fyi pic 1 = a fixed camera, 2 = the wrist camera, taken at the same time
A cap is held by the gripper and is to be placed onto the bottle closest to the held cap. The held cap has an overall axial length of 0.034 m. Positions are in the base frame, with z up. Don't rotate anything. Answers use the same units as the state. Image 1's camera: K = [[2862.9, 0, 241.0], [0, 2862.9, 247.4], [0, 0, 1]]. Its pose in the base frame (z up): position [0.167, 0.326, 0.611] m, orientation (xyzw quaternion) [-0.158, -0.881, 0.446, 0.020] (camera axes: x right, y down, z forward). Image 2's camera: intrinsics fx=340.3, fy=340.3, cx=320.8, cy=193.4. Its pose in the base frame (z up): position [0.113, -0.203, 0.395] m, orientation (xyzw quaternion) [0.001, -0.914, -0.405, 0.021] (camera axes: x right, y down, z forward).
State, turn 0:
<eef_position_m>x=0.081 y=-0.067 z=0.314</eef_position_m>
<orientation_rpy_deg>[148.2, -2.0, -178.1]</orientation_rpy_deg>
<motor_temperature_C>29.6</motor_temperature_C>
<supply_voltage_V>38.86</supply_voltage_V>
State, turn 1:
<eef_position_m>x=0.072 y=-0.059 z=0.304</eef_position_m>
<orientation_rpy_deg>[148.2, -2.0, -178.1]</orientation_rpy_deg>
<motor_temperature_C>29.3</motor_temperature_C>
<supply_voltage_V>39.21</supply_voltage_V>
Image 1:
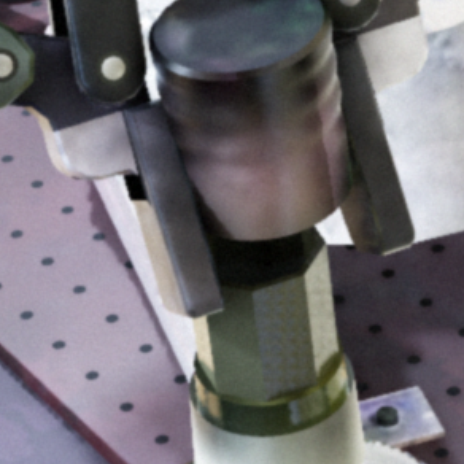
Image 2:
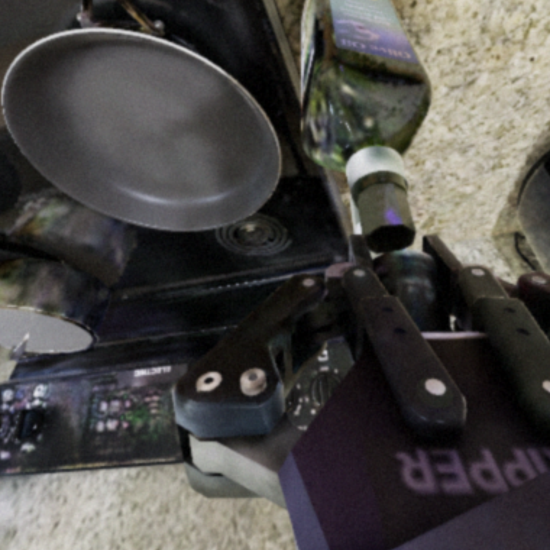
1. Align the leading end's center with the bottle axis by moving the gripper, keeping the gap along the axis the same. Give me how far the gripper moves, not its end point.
x=0.003 y=-0.002 z=0.000
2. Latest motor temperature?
29.3 C
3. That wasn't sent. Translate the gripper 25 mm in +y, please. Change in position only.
x=0.000 y=0.025 z=0.000
